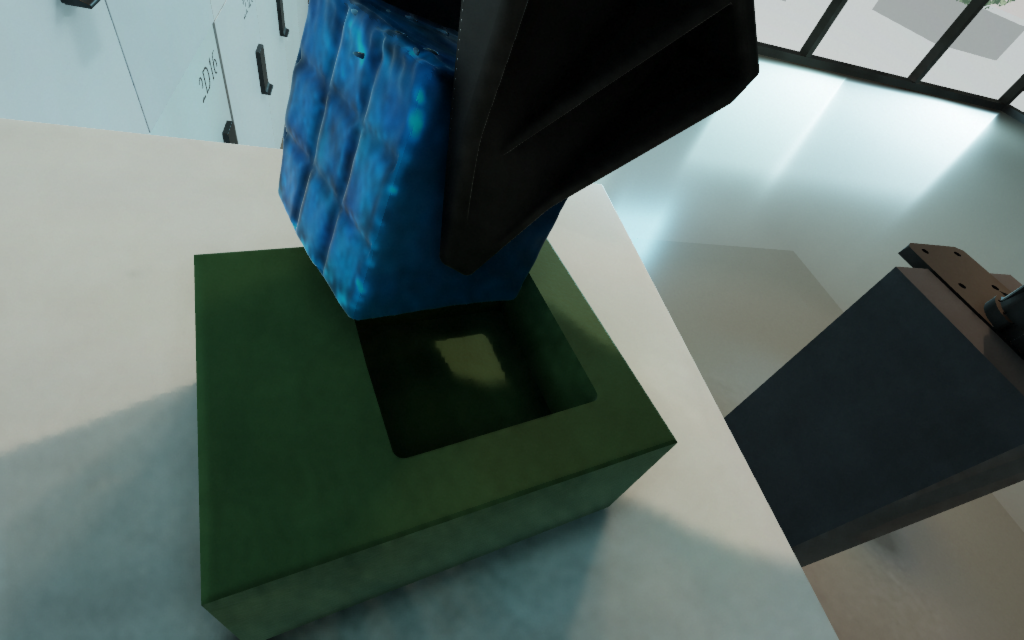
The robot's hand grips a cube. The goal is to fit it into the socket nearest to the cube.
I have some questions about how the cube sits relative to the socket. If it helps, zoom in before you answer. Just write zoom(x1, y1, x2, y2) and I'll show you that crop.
zoom(130, 80, 690, 640)
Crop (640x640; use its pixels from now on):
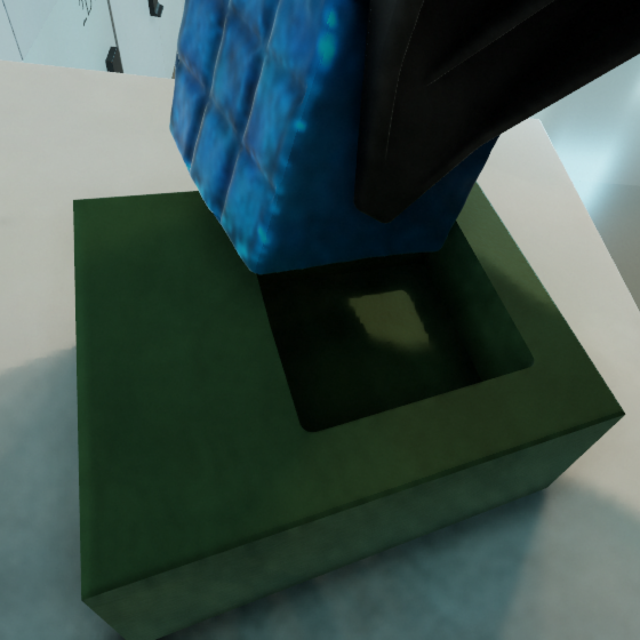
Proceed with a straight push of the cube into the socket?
No. Swing the cube's top 10° to the left and 13° toward the viewer, pivoting on its bottom. Twist it 10° clockwise, as seen from its top. Move the cube 25.6 mm to the right and 20.6 mm toward the viewer. Then slide it straight in.
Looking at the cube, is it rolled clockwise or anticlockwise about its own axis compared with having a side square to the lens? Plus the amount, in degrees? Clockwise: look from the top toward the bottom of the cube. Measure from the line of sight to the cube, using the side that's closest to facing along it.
35° anticlockwise
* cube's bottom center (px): (307, 194)
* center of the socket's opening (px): (387, 292)
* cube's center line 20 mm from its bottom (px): (329, 130)
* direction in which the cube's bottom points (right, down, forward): [-0.40, 0.75, 0.52]
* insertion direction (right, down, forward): [-0.24, 0.65, 0.72]
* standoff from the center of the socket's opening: 10.9 mm
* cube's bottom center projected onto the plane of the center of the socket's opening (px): (305, 223)
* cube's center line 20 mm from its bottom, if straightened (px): (312, 134)
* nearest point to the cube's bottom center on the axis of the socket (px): (394, 265)
